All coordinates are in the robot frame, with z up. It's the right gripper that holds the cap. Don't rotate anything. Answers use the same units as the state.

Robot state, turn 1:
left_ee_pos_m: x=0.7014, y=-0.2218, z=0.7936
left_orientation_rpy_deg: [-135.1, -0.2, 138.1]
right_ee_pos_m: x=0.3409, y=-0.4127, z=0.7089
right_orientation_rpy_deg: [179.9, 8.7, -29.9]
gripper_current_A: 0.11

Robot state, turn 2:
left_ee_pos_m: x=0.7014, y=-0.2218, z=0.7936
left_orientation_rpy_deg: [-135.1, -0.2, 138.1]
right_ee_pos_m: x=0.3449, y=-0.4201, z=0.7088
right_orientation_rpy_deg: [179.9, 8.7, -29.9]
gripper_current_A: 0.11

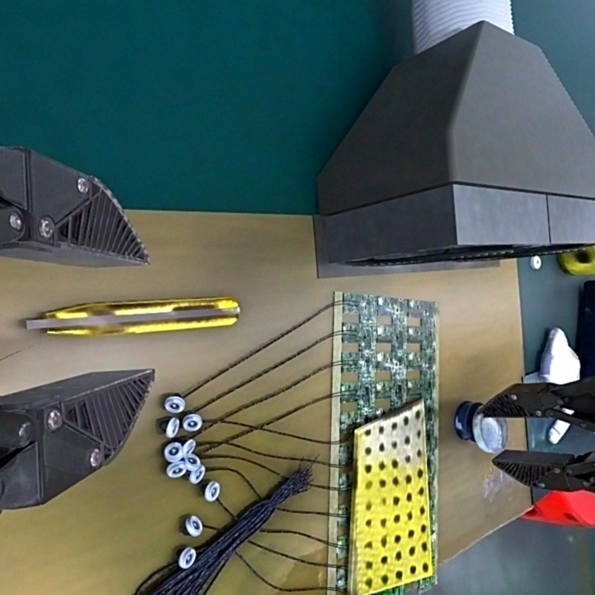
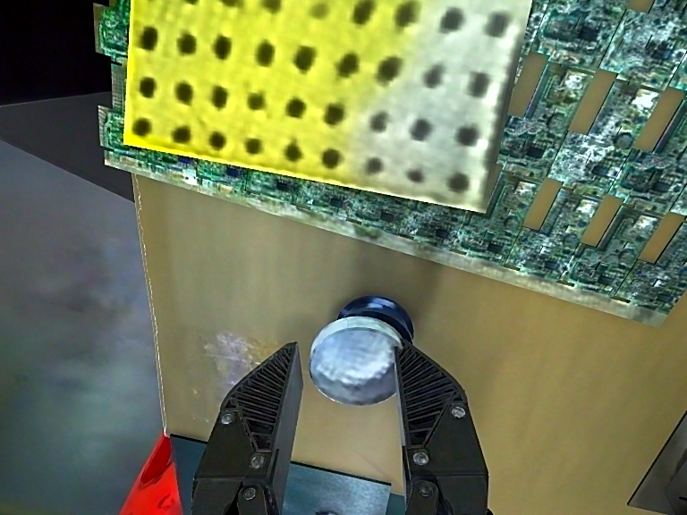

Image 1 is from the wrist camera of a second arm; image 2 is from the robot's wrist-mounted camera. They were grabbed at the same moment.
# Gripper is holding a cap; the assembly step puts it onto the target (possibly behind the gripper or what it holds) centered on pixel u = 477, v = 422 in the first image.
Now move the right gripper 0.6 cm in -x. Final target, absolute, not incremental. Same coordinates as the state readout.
x=0.3389, y=-0.4201, z=0.7088
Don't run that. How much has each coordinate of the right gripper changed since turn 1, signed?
x=0.0040, y=-0.0074, z=-0.0001
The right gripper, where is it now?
x=0.3449, y=-0.4201, z=0.7088
